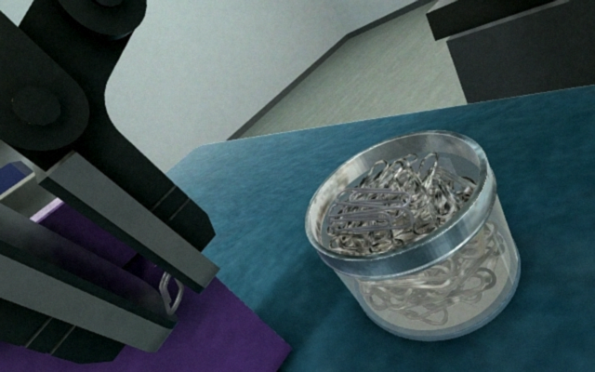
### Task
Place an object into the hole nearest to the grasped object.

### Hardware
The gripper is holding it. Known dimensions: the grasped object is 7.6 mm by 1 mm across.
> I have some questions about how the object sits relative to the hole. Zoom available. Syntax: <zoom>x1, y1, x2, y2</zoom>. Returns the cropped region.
<zoom>70, 210, 230, 370</zoom>
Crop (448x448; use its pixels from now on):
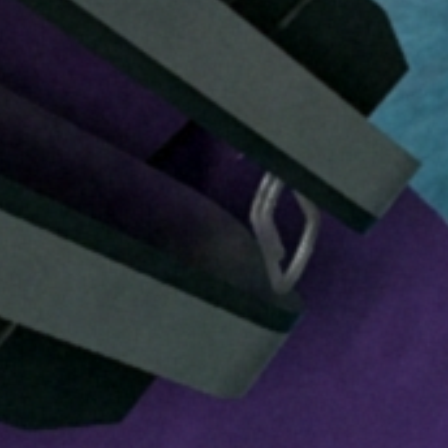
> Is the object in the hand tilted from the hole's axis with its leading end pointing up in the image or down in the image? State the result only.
down
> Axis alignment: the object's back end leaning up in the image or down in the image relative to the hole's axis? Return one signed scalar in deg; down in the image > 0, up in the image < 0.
-6
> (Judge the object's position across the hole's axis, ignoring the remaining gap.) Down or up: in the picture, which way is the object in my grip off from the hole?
down
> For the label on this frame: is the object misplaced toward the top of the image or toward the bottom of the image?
Bottom
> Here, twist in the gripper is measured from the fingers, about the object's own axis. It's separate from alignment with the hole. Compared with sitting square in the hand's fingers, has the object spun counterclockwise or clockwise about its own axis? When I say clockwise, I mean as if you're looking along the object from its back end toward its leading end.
counterclockwise
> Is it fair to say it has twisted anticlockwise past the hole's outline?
Yes
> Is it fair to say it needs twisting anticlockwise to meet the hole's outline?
No
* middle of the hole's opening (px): [198, 155]
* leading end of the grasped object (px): [269, 176]
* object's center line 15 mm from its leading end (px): [284, 210]
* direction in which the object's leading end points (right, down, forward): [-0.46, 0.05, 0.88]
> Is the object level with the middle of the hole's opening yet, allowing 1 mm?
yes
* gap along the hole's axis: 1 mm
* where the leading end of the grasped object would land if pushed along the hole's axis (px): [267, 173]
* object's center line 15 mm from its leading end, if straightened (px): [309, 224]
